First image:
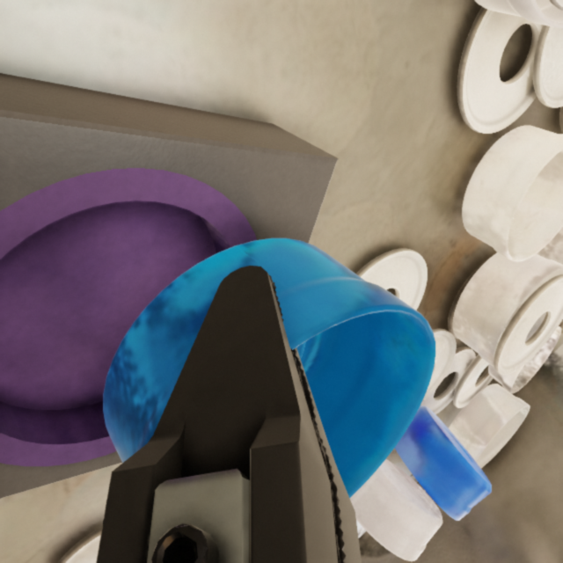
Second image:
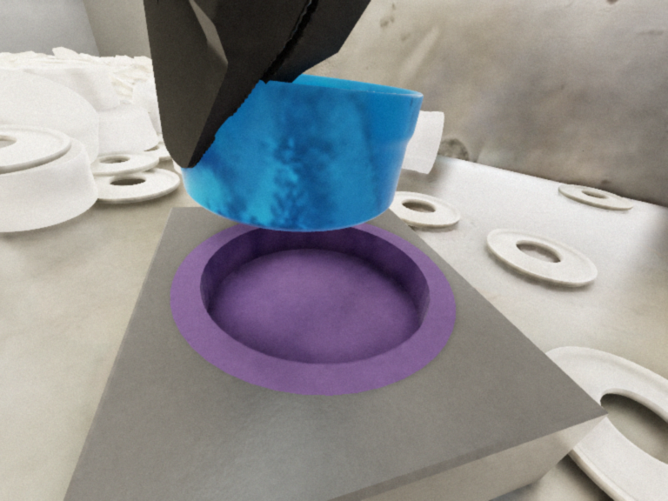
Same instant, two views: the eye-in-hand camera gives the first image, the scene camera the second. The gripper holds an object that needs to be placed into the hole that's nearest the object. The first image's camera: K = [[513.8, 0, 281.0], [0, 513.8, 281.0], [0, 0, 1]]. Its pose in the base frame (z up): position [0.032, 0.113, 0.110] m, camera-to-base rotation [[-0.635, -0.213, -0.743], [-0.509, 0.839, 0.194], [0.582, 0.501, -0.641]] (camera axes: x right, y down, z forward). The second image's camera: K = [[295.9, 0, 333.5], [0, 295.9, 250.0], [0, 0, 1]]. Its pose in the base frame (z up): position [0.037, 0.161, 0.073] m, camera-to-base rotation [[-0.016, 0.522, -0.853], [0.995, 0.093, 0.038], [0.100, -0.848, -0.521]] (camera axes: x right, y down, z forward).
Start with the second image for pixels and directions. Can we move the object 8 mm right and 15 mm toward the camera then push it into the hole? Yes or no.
Yes. It's already straight, so go ahead.
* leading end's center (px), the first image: (233, 353)
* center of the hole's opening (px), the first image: (120, 333)
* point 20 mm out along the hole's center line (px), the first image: (160, 393)
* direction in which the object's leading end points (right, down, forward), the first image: [-0.58, -0.51, 0.64]
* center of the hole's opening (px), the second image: (319, 270)
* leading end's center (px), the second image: (294, 188)
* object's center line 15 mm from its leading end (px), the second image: (296, 134)
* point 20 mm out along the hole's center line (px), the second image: (325, 204)
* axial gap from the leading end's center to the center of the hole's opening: 18 mm
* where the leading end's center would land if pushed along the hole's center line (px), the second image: (292, 241)
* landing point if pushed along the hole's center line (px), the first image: (194, 309)
